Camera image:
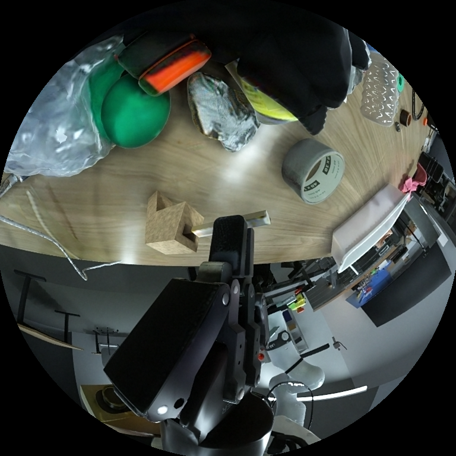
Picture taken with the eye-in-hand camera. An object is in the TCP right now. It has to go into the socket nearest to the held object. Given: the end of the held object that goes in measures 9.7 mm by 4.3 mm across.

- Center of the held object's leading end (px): [195, 232]
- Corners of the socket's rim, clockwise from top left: [185, 223], [197, 232], [194, 242], [182, 234]
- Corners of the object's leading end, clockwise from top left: [192, 226], [199, 233], [198, 237], [190, 231]
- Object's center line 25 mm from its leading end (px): [223, 226]
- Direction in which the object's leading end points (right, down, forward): [-0.88, 0.18, 0.43]
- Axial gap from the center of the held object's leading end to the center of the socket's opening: 5.7 mm
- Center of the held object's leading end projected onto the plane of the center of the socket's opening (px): [189, 233]
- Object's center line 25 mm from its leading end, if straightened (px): [222, 227]
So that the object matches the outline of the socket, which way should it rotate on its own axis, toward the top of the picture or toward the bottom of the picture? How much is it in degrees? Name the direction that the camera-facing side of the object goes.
Unclear from this view: somewhere between 5° up and 24° down. A closer look or another angle would help.
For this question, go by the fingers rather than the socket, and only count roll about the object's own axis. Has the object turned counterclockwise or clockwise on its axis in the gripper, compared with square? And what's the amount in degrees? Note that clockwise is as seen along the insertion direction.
Unclear from this view: probably between 26° clockwise and 3° counterclockwise. A closer look or another angle would help.
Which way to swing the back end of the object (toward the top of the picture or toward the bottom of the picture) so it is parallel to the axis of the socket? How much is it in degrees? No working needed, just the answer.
2° down
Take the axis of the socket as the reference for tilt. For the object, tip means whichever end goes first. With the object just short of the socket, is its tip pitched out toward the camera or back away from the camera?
Out toward the camera
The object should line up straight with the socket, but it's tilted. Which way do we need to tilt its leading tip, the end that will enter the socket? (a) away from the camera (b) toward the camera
a
